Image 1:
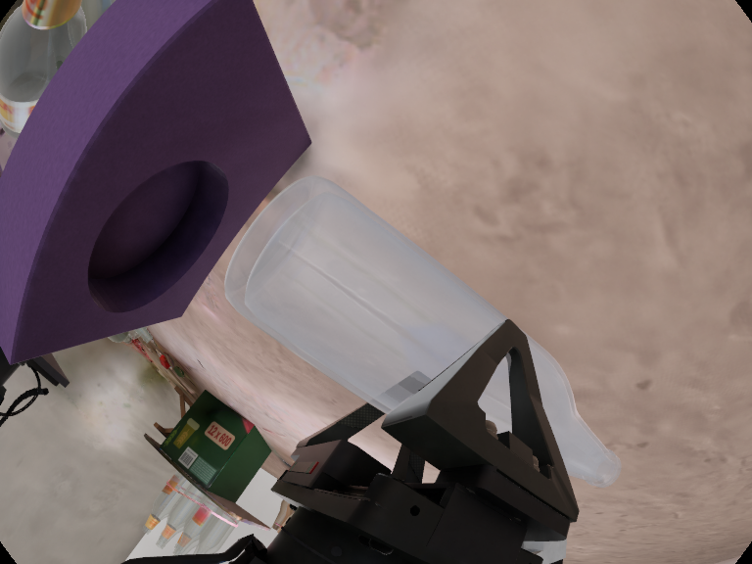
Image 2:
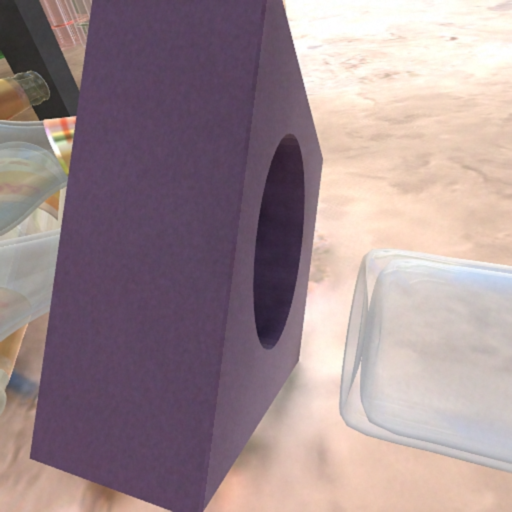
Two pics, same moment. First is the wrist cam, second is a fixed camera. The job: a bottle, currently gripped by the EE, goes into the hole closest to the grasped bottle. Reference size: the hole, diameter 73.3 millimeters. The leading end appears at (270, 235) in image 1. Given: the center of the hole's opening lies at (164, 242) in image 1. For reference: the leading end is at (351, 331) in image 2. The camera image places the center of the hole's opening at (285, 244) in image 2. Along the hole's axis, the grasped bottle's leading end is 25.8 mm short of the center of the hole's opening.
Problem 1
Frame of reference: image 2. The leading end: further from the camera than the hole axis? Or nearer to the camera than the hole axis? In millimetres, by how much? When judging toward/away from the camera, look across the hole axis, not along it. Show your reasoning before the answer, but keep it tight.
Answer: Image 2: leading end at (351, 331), hole at (285, 244)
Image 1: leading end at (270, 235), hole at (164, 242)
Let g be the gap along the axis, d the offset away from image 2's camera, and s the offset downward in image 2
s ≈ 29.2 mm
In image 2 it looks 30.2 mm out along the axis: 0.98 g + 0.2 d - 0.03 s = 30.2
In image 1 it looks -36.0 mm across the axis (down is positive): -0.95 d - 0.31 s = -36.0
Solving: g = 25.9 mm, d = 28.4 mm
So: further, 28.4 mm

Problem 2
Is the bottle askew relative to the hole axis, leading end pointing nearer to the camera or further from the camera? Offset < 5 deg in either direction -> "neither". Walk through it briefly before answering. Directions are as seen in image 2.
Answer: Leading end at (351, 331)
30 mm back along its center line: (431, 348)
If it were straight, that would be at (433, 345)
The difference has a component of 1.0 px further from the camera
At about 0.72 px/mm, that's 1.0 / 0.72 = 1.4 mm
Its tail end leans asin(1.4 / 30) = 3° that way, so its leading end points nearer to the camera
So: neither

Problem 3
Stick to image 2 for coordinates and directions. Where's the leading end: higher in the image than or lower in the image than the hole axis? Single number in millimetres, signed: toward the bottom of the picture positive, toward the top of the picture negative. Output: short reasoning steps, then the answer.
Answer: Leading end at (351, 331), hole at (285, 244)
Gap along the axis ≈ 25.8 mm
Pushed straight in, it lands at (288, 320)
Its miss has a component of 75.1 px toward the bottom of the picture
Scale that way ≈ 2.57 px/mm
Offset = 75.1 / 2.57 = 29.2 mm
So: +29.2
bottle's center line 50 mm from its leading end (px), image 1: (359, 301)
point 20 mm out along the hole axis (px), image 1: (195, 274)
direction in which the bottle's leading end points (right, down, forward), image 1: [-0.80, -0.59, -0.09]
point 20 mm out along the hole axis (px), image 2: (343, 250)
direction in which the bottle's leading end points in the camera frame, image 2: [-0.96, -0.16, 0.24]
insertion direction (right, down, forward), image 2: [-0.95, -0.11, 0.28]
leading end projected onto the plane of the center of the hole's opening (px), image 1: (232, 202)
